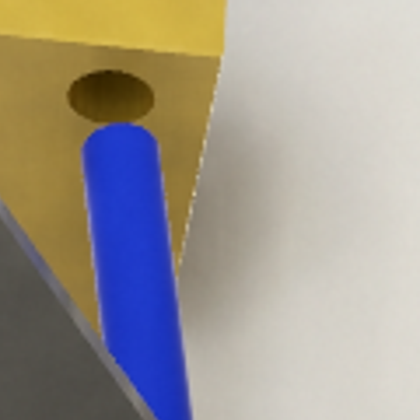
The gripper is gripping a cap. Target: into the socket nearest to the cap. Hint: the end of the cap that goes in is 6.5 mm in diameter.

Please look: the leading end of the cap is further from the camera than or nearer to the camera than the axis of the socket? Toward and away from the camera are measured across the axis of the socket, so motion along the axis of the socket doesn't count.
nearer
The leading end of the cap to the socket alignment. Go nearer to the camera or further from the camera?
further
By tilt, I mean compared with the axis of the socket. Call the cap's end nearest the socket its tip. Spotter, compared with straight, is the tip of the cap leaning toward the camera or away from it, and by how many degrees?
Away from the camera, 2°
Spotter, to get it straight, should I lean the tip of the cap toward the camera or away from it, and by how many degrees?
Toward the camera, 2°
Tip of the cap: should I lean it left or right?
Right.
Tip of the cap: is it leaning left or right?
Left.
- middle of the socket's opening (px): (110, 97)
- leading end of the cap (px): (119, 146)
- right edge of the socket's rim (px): (154, 99)
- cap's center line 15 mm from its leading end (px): (136, 287)
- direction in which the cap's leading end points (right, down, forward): [-0.10, -0.76, 0.64]
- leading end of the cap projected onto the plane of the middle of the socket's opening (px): (122, 88)
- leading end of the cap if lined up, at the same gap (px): (107, 155)
